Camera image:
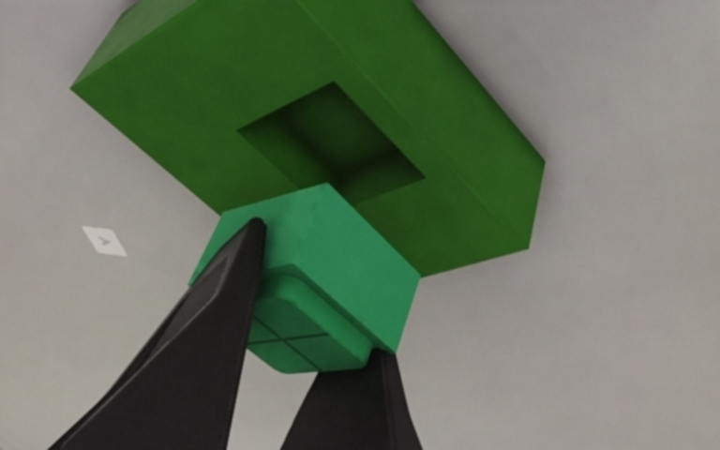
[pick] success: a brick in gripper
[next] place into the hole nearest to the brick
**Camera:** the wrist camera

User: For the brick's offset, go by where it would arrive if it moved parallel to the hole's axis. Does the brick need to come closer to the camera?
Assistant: No.
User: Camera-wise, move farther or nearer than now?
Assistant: Farther
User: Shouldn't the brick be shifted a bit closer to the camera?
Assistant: No
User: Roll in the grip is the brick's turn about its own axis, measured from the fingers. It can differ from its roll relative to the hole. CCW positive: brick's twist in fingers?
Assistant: -9°
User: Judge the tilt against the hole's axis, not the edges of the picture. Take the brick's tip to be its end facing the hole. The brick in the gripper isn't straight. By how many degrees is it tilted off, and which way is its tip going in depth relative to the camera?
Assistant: 4°, tip toward the camera
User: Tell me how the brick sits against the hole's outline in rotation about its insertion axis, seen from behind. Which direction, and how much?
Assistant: Clockwise, 3 degrees
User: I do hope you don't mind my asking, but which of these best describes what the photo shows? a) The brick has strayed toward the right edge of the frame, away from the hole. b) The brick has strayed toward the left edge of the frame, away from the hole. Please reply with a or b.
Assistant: a
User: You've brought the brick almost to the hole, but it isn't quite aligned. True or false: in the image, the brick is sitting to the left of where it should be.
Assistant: False
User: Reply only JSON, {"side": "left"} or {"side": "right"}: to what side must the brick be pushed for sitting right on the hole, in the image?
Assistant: {"side": "left"}
